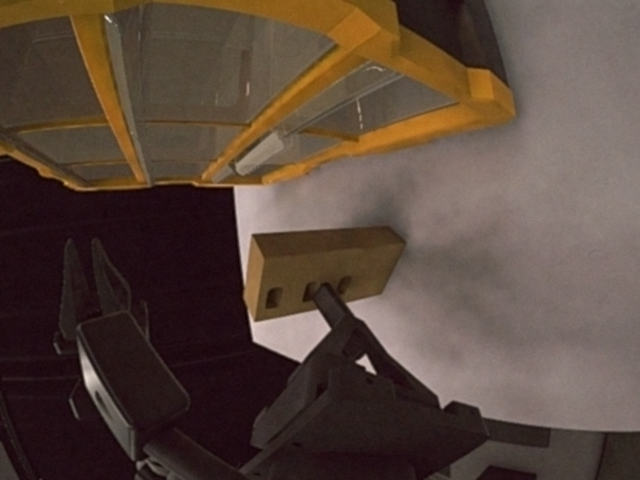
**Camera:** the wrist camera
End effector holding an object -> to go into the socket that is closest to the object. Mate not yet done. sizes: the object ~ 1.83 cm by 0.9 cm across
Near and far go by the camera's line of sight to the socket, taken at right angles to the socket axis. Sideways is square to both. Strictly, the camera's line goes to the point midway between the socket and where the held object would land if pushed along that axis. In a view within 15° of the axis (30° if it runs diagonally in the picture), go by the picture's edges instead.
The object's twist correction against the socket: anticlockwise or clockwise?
The twist correction is anticlockwise.

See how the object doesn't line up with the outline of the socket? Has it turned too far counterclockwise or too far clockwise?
clockwise

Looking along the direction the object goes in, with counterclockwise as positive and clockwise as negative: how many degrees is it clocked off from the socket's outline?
-26°

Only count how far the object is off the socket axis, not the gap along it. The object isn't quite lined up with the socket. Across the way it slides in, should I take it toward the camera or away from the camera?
toward

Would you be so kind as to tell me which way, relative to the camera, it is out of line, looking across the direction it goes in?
Away from the camera

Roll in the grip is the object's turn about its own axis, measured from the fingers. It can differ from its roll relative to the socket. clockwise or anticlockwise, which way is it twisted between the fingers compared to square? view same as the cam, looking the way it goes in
clockwise

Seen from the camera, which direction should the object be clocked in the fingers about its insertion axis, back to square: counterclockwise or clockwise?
counterclockwise

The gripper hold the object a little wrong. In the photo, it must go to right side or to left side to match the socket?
Left side
